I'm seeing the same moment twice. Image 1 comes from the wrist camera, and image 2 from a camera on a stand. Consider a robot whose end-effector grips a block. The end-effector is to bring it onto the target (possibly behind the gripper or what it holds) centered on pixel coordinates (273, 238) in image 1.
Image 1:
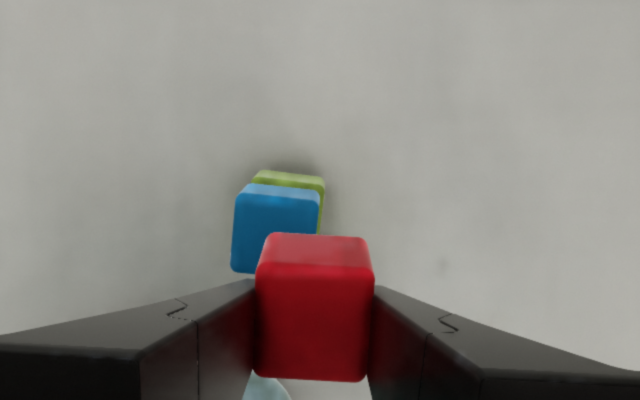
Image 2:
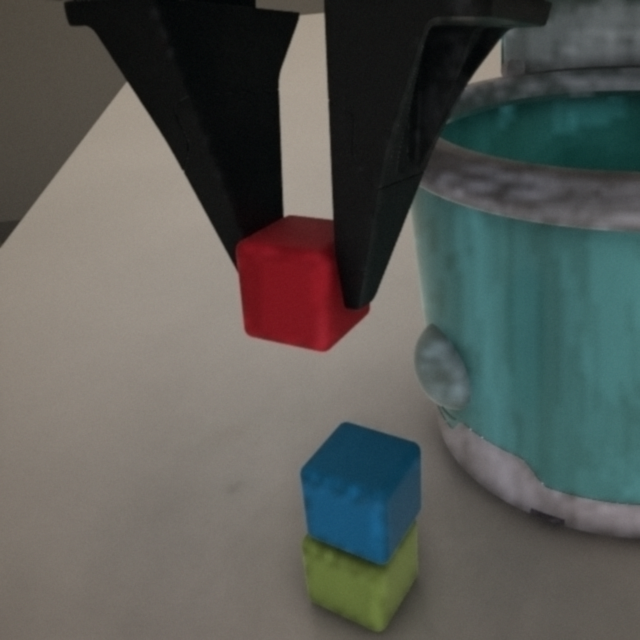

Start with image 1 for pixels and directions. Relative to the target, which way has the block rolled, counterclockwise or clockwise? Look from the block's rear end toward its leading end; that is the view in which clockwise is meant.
counterclockwise
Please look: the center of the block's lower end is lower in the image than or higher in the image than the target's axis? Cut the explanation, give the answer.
lower
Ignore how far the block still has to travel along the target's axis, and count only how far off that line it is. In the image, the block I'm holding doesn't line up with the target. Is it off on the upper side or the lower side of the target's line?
lower
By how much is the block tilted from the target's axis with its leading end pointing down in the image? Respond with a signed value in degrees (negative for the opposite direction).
-4.4
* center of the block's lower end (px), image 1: (314, 282)
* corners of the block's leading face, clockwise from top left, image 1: (267, 230), (366, 235), (359, 331), (264, 326)
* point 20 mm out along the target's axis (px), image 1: (267, 254)
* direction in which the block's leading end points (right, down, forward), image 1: [0.01, -0.24, 0.97]
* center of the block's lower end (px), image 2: (309, 326)
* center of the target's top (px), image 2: (360, 454)
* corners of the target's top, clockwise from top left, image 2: (342, 417), (421, 441), (381, 497), (298, 467)
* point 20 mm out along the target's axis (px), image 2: (356, 395)
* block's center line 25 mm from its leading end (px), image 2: (303, 235)
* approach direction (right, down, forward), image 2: [0.08, 0.87, 0.49]
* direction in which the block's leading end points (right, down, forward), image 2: [0.05, 0.90, 0.43]
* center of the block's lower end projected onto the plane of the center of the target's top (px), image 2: (320, 438)
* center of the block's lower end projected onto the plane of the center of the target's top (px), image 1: (316, 246)
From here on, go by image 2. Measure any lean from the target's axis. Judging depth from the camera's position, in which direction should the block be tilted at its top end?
Toward the camera's position
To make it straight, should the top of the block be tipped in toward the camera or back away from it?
It should be tipped 3.9 degrees in toward the camera.
